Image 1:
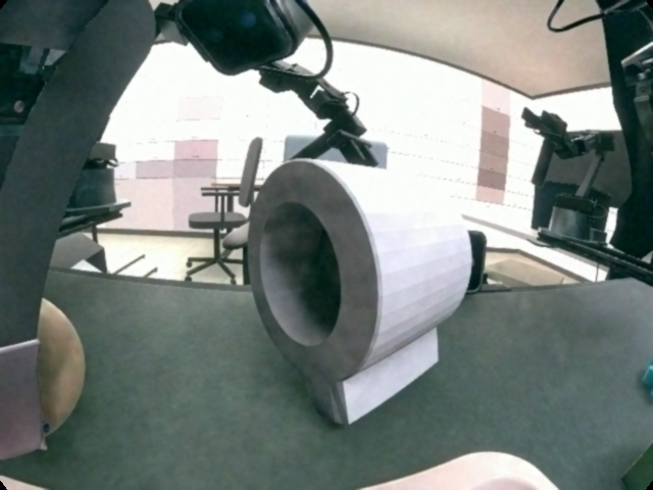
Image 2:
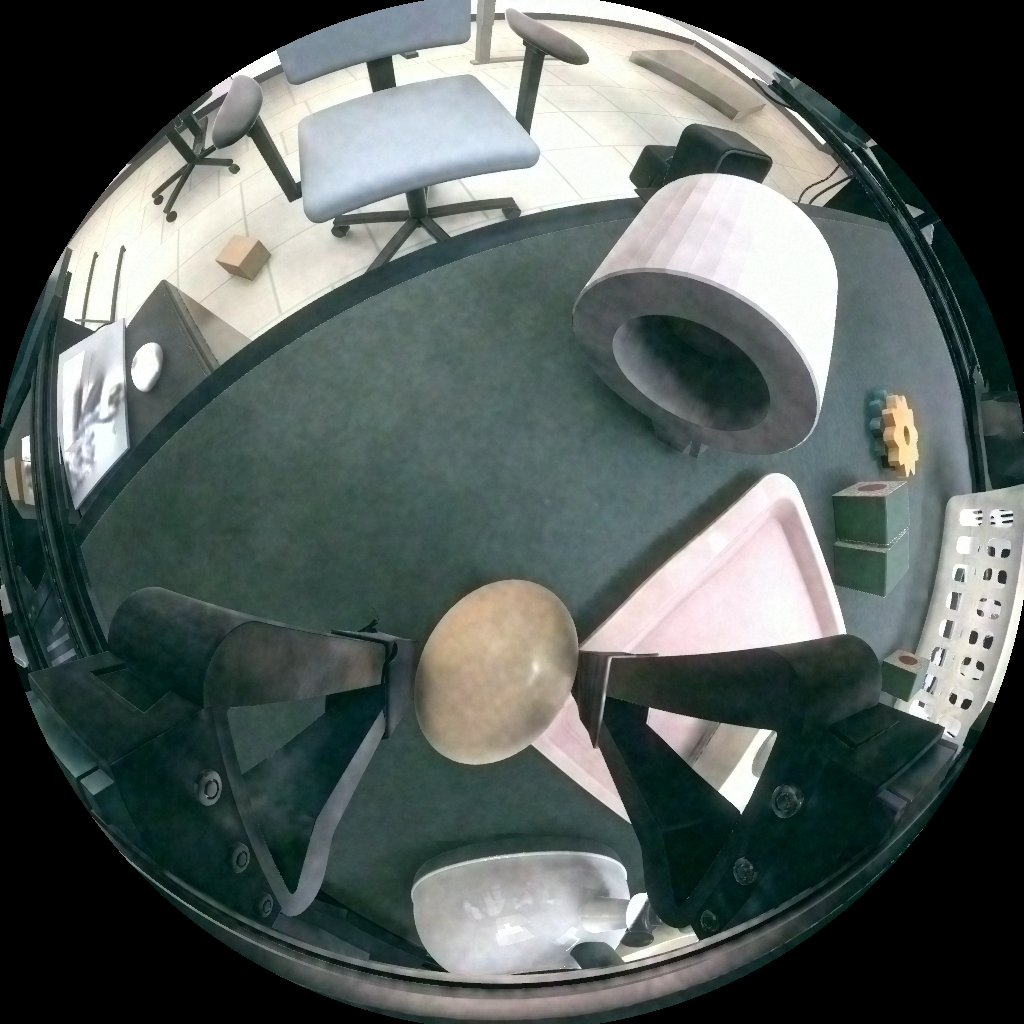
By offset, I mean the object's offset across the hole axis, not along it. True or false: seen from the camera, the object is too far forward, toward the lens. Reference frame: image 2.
False
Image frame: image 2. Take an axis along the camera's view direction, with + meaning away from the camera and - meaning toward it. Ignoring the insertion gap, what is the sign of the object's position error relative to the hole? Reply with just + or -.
+
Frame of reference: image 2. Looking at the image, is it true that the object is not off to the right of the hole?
Yes
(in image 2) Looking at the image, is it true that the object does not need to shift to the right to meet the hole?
No
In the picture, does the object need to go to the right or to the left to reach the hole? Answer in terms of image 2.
It needs to go to the right.
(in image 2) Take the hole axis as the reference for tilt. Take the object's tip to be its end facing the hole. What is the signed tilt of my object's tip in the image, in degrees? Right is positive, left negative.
-3°
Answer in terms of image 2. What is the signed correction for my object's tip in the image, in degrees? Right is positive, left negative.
3°
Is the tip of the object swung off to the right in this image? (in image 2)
No.
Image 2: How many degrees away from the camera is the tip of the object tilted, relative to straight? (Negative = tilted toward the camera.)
-9°
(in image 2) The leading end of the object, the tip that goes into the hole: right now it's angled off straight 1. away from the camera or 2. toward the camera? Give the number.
2
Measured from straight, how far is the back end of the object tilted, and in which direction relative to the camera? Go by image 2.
9°, away from the camera
